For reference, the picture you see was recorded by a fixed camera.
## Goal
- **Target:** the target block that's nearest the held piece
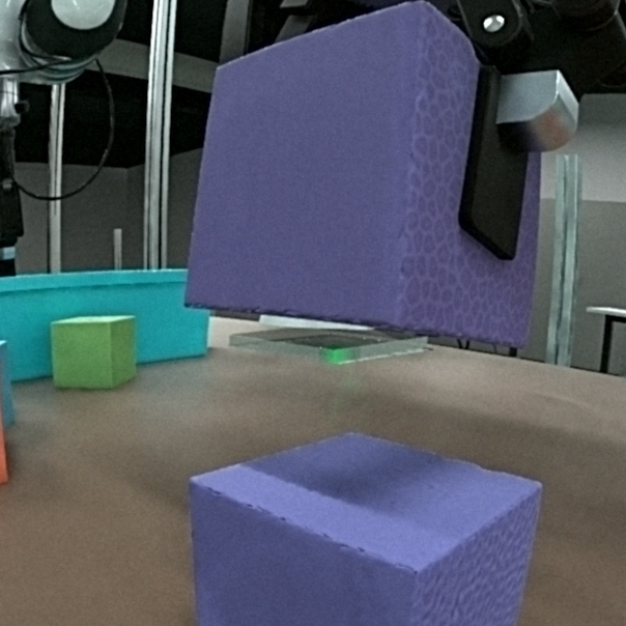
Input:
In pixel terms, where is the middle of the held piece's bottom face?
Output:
x=360, y=326

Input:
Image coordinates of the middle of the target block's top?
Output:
x=374, y=480

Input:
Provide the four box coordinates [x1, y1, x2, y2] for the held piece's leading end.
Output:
[179, 307, 528, 350]

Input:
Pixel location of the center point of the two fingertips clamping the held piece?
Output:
x=363, y=252

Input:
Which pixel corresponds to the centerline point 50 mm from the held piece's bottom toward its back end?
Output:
x=381, y=122

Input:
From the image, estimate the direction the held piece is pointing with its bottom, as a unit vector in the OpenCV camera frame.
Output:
[-0.11, 0.98, 0.19]

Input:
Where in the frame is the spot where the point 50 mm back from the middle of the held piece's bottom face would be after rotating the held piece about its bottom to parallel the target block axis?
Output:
x=366, y=115

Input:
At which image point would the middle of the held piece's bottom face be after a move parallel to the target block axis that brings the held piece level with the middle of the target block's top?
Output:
x=353, y=465

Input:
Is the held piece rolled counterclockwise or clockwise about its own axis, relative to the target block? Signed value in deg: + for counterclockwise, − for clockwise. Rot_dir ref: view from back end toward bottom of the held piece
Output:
-1

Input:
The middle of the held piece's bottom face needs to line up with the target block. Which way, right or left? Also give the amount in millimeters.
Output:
right, 5.3 mm

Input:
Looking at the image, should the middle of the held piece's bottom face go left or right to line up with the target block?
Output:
right

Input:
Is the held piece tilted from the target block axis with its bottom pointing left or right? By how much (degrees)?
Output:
left, 4°

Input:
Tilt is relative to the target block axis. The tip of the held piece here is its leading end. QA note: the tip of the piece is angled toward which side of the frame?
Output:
Left

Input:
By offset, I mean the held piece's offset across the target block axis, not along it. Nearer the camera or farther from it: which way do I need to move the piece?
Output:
Nearer the camera.

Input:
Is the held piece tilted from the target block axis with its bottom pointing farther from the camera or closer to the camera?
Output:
closer

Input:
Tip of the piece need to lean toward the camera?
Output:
No
